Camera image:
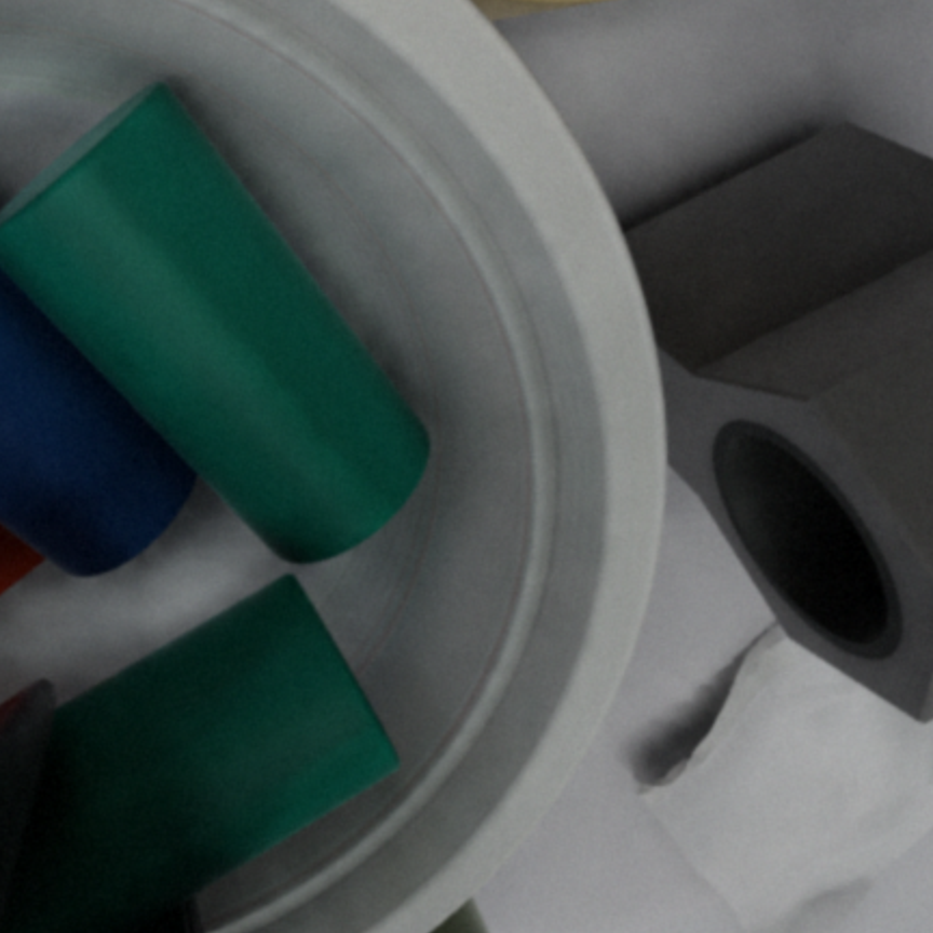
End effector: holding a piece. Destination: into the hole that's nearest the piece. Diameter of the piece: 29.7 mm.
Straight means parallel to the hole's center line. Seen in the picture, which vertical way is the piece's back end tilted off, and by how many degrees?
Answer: Down, 4°
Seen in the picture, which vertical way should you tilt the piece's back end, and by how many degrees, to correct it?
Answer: Up, 4°
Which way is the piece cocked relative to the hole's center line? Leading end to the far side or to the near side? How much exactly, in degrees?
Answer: 5° to the far side
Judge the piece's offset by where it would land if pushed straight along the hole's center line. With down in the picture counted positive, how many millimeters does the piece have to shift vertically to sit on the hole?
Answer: 11.5 mm
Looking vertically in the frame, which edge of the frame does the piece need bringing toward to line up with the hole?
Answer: The bottom edge
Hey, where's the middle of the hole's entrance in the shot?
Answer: (796,538)
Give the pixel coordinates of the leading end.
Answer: (346,665)
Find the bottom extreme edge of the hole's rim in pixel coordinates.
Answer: (865,644)
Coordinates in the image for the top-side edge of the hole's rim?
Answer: (732,438)
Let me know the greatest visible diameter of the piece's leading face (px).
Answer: 225
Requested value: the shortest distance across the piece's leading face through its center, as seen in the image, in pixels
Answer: 5
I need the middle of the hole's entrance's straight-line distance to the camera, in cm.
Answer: 13.5 cm
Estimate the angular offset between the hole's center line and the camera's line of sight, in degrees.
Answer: 67
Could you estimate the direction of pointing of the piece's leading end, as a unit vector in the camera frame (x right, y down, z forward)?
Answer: [0.86, -0.49, 0.10]
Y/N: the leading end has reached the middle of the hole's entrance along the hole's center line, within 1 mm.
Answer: no
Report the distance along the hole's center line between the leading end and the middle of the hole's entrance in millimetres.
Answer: 60.9 mm
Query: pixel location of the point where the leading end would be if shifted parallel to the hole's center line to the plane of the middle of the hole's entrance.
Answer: (750,461)
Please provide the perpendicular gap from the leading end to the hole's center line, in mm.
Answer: 11.6
